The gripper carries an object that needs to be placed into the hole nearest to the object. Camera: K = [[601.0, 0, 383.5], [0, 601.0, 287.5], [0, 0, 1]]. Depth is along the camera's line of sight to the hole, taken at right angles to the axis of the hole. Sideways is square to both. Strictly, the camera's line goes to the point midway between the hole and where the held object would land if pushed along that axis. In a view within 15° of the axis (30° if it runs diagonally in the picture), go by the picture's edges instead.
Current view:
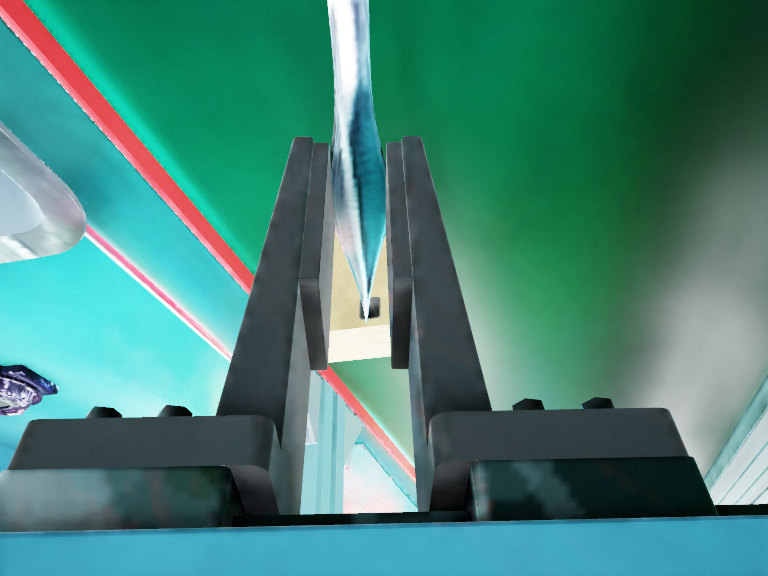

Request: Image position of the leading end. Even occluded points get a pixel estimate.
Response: (366, 318)
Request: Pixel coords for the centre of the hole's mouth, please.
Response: (369, 308)
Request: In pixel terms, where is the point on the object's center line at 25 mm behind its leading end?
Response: (363, 270)
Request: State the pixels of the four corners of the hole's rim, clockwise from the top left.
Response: (360, 299), (379, 297), (379, 316), (360, 319)
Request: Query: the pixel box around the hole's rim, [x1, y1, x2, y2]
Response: [360, 297, 379, 319]
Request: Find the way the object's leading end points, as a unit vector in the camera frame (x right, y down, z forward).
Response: [0.00, 0.55, 0.83]
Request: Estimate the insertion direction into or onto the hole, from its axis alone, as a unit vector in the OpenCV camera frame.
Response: [0.22, 0.53, 0.82]
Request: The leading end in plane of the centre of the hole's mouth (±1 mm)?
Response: no
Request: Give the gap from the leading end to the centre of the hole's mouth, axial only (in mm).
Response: 7.8
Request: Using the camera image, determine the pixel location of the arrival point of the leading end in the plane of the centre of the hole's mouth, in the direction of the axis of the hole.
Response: (372, 331)
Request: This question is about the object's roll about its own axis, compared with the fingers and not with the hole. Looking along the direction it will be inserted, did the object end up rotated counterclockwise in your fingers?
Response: Yes
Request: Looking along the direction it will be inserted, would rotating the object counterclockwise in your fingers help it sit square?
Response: No
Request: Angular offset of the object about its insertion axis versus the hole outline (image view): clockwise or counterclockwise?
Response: counterclockwise
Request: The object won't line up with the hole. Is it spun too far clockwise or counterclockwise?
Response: It's spun 11° too far counterclockwise.
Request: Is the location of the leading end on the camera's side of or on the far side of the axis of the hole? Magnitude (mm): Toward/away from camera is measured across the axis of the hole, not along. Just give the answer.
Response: 7.9 mm to the camera's side
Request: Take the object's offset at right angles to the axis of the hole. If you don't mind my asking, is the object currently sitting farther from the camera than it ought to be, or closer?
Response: closer
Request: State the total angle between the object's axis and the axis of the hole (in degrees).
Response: 13
